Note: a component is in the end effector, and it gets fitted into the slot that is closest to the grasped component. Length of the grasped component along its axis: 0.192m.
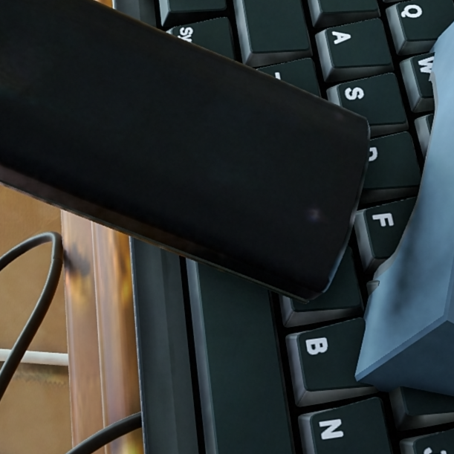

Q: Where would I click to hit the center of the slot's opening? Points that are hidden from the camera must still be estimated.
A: (408, 161)

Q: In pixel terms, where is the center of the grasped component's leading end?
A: (353, 202)

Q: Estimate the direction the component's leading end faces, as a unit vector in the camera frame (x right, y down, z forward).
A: [0.88, 0.41, 0.25]

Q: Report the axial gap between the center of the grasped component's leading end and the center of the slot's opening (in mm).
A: 12.6 mm

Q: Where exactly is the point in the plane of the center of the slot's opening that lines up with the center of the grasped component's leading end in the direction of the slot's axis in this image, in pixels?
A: (401, 226)

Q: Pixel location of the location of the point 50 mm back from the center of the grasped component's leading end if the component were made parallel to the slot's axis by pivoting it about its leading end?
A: (148, 102)

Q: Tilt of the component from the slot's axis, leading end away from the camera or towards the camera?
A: towards

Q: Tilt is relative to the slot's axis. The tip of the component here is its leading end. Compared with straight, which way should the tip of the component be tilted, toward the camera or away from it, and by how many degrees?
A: Away from the camera, 2°

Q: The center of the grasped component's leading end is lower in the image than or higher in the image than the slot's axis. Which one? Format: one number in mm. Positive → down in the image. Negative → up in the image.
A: 14.0

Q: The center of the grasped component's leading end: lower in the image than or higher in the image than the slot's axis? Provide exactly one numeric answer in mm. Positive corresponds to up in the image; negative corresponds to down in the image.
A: -14.0

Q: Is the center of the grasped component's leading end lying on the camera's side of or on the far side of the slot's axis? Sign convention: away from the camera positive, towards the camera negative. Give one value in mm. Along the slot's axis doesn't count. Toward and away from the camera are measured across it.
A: -16.1

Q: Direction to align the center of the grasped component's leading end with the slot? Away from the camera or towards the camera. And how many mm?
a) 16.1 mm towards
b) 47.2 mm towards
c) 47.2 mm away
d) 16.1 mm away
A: d

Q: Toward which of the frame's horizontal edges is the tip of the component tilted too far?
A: Toward the top edge
